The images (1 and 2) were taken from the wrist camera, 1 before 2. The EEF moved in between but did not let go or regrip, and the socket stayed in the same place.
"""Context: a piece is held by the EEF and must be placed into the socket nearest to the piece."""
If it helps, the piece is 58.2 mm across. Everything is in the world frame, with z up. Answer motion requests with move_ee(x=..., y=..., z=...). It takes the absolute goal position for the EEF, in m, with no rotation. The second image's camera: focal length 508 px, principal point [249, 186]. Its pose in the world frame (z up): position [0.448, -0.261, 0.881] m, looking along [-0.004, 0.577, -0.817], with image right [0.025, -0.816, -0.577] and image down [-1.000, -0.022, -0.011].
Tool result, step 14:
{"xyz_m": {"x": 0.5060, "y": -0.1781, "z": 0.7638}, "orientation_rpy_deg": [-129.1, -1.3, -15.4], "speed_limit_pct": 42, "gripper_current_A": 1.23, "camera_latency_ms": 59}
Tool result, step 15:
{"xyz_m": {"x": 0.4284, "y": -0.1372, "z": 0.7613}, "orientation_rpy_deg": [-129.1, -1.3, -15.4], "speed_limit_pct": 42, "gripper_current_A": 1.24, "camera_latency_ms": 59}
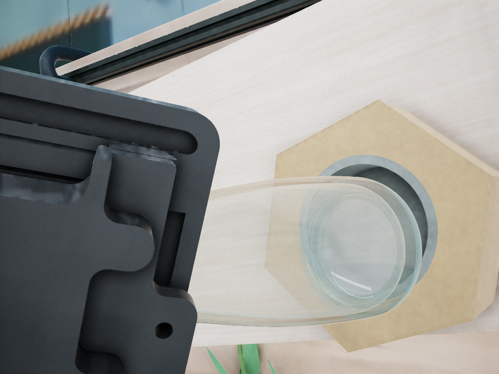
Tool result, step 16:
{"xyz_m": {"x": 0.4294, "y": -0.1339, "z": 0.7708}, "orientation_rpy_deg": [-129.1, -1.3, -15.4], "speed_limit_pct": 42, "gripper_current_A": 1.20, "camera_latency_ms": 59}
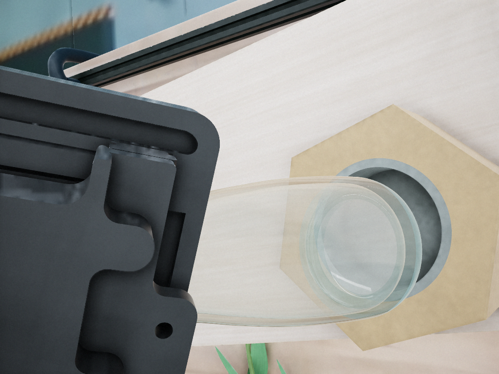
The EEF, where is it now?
{"x": 0.4294, "y": -0.1339, "z": 0.7708}
